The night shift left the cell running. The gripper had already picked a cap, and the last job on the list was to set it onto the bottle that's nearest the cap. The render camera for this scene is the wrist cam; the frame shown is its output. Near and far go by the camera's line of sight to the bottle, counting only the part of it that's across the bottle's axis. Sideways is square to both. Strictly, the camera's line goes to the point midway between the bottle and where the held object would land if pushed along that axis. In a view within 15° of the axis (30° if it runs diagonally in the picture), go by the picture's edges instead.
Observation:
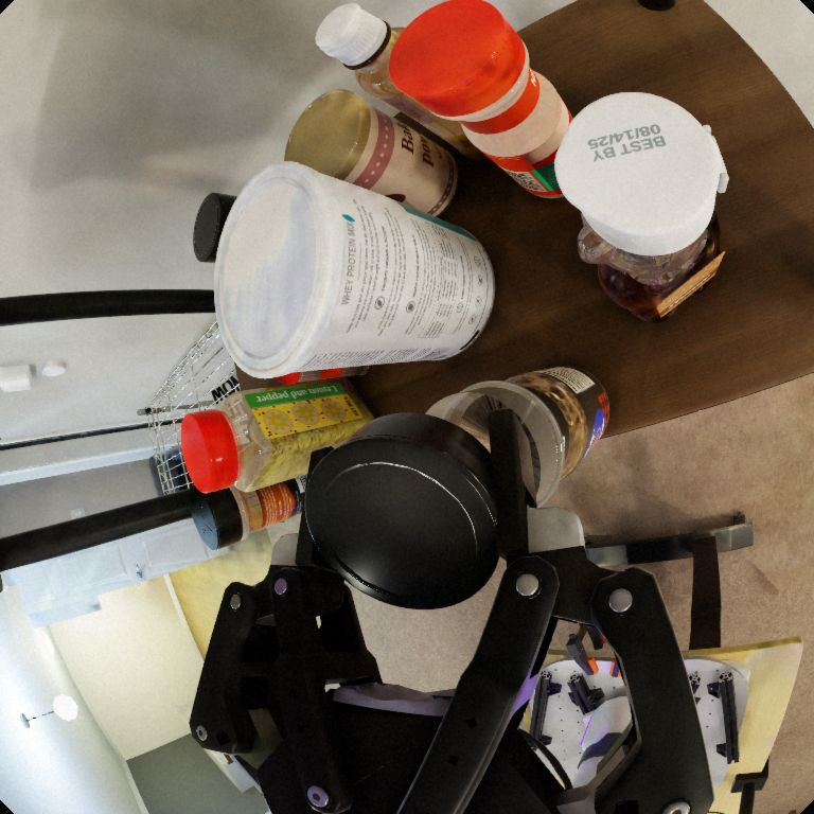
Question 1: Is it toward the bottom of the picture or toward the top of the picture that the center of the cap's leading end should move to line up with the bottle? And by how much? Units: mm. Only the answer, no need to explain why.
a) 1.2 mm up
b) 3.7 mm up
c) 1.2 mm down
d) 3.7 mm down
a
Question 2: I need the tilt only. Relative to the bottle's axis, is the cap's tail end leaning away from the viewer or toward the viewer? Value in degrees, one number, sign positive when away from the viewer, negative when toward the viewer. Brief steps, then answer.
Leading end at (417, 498)
10 mm back along its center line: (406, 517)
If it were straight, that would be at (395, 510)
The difference has a component of 4.8 px toward the viewer
At about 2.64 px/mm, that's 4.8 / 2.64 = 1.8 mm
Its tail end leans asin(1.8 / 10) = 10° that way, so its leading end points away from the viewer
Final answer: -10
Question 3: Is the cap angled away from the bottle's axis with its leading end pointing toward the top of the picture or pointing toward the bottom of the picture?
Up
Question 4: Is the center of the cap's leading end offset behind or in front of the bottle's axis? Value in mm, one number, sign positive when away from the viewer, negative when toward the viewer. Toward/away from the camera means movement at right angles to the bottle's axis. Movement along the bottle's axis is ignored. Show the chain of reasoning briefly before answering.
Leading end at (417, 498), bottle at (494, 452)
Gap along the axis ≈ 41.6 mm
Pushed straight on, it lands at (484, 461)
Its miss has a component of 13.2 px away from the viewer
Scale that way ≈ 2.36 px/mm
Offset = 13.2 / 2.36 = 5.6 mm
Final answer: +5.6
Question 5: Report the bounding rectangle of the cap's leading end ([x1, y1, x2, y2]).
[336, 412, 508, 568]
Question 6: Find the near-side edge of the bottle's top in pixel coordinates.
(552, 417)
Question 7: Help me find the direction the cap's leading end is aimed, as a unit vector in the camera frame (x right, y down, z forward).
[0.32, -0.29, 0.90]
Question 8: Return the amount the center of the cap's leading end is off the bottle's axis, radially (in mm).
5.7 mm
